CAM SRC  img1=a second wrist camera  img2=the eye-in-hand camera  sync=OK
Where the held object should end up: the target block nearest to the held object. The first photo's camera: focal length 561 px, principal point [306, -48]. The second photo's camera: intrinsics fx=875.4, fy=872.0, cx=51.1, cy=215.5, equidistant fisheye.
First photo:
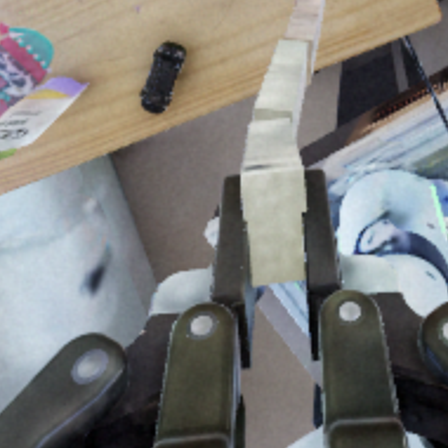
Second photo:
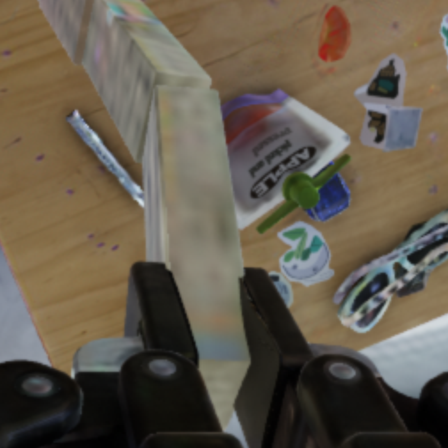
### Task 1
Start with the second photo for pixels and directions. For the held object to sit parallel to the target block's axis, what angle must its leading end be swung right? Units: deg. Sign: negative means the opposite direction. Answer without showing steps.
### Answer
-11

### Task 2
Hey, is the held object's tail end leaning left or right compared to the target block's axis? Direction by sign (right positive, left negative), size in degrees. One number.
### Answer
-11

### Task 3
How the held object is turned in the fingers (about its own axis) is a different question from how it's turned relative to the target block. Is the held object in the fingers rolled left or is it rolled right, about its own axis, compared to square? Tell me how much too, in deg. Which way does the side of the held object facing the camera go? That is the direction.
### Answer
2° left

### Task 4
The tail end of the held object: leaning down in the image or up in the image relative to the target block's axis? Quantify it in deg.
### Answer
17° down

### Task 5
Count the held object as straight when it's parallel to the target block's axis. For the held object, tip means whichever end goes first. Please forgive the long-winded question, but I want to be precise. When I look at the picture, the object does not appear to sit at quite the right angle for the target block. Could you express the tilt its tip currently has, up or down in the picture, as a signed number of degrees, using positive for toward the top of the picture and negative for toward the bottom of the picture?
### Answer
+17°

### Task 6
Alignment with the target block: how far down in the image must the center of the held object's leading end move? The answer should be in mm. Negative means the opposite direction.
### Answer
2

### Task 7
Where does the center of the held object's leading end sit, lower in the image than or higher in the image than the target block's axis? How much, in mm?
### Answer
2 mm higher

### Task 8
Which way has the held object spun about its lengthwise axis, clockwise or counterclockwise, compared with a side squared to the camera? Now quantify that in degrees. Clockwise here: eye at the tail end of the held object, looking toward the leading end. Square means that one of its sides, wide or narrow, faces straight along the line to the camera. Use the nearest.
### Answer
12° clockwise

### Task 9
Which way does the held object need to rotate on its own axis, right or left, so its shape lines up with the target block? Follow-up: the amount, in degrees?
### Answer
8° right
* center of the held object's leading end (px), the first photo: [272, 154]
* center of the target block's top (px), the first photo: [271, 139]
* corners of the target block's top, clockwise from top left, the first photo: [252, 107], [293, 111], [290, 171], [250, 167]
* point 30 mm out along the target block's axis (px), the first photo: [258, 188]
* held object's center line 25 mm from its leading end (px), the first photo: [273, 173]
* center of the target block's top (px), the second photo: [173, 121]
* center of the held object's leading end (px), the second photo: [178, 126]
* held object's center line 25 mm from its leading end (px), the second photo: [185, 200]
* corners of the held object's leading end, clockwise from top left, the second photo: [154, 83], [218, 88], [201, 166], [141, 162]
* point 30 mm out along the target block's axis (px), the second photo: [211, 174]
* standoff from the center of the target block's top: 7 mm
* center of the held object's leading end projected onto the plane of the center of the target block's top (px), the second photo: [170, 115]
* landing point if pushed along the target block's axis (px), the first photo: [274, 143]

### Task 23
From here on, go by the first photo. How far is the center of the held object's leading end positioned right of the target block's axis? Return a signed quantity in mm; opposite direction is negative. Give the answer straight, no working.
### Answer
2

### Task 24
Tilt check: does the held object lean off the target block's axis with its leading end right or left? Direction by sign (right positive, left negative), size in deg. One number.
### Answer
-4

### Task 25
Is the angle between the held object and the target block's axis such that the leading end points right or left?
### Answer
left

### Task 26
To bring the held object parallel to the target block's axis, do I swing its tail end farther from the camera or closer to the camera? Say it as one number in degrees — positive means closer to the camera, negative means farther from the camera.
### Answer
-20

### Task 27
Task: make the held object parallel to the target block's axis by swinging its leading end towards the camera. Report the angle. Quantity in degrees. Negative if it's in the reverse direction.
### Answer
20
